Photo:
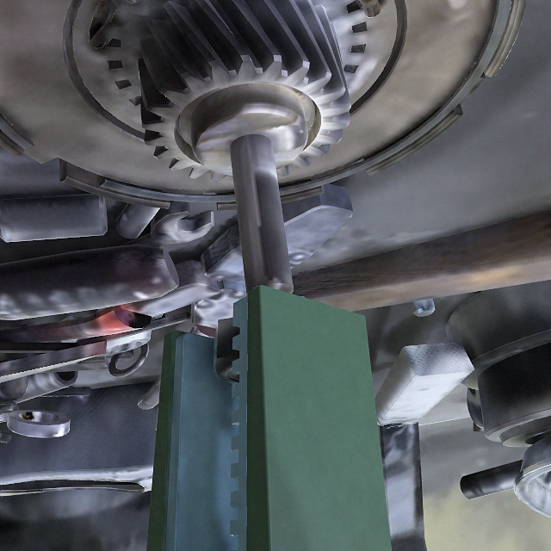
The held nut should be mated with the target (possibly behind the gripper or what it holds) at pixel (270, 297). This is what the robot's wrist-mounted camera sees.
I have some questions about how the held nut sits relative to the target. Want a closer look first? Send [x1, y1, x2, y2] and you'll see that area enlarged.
[180, 240, 340, 400]
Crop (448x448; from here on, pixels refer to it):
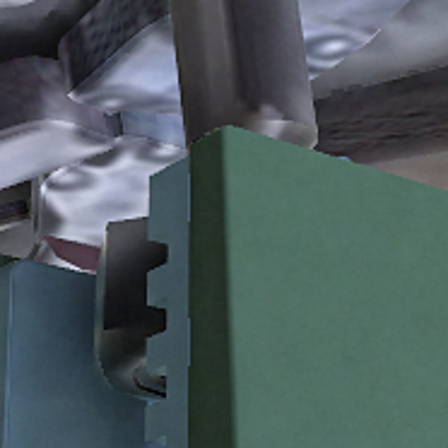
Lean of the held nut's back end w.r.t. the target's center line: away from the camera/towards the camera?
Towards
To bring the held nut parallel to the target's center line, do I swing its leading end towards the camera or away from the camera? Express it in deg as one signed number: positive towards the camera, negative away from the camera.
2
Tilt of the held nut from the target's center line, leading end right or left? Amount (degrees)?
7° right
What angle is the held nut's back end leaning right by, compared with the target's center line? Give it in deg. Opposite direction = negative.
-7
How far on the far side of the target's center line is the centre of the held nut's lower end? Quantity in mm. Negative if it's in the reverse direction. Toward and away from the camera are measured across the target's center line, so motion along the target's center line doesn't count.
-2
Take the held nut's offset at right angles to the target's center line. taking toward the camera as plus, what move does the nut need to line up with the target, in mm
-2 mm
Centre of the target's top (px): (253, 161)
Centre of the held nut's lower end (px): (228, 254)
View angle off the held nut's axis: 70°
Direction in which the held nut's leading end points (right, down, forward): [0.00, -0.91, 0.42]
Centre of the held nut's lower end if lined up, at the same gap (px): (266, 257)
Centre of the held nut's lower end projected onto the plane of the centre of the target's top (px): (216, 157)
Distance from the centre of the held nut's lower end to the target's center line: 3 mm
